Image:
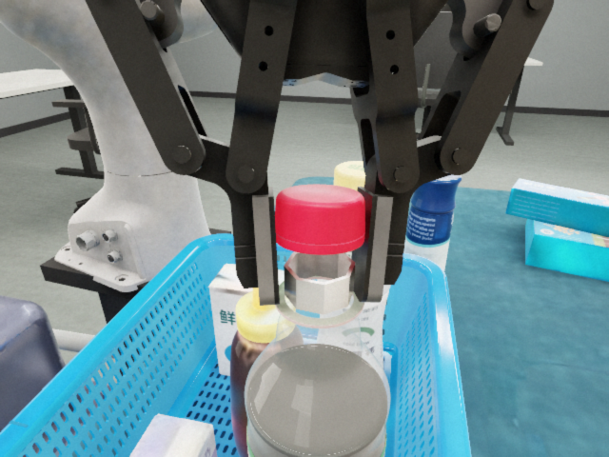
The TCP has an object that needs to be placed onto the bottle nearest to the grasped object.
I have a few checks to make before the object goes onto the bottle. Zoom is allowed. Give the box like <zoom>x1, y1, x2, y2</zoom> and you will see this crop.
<zoom>240, 180, 380, 320</zoom>
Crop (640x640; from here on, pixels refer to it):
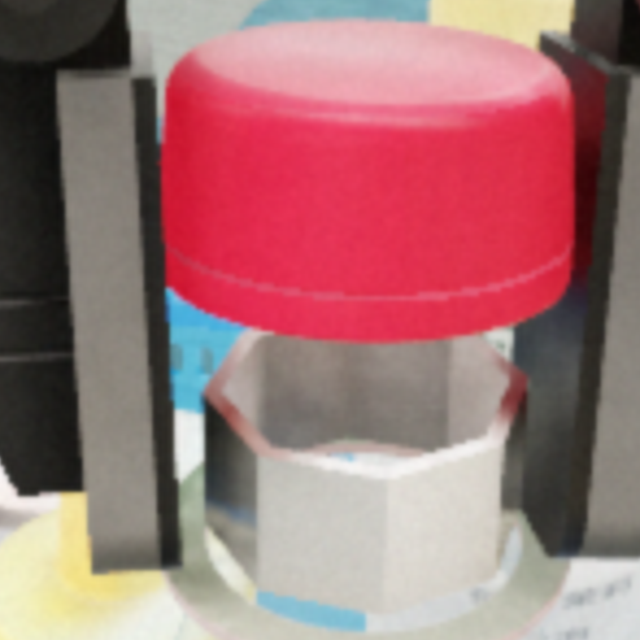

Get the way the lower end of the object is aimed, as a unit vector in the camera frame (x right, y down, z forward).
[-0.02, 0.95, 0.32]

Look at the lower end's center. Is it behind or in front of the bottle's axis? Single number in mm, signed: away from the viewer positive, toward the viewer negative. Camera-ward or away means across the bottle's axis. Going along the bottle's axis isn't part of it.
0.2

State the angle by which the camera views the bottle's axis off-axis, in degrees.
58

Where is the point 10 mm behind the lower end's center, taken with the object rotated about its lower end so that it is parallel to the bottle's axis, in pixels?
[365, 144]

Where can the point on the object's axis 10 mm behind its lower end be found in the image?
[366, 137]

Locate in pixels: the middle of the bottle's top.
[367, 384]

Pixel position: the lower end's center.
[362, 266]

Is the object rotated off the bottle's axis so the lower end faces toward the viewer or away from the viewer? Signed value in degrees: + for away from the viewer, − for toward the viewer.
-8

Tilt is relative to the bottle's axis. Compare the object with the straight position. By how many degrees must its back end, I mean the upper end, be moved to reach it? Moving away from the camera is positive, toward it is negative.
-8°

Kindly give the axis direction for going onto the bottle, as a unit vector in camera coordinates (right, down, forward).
[0.00, 0.89, 0.45]
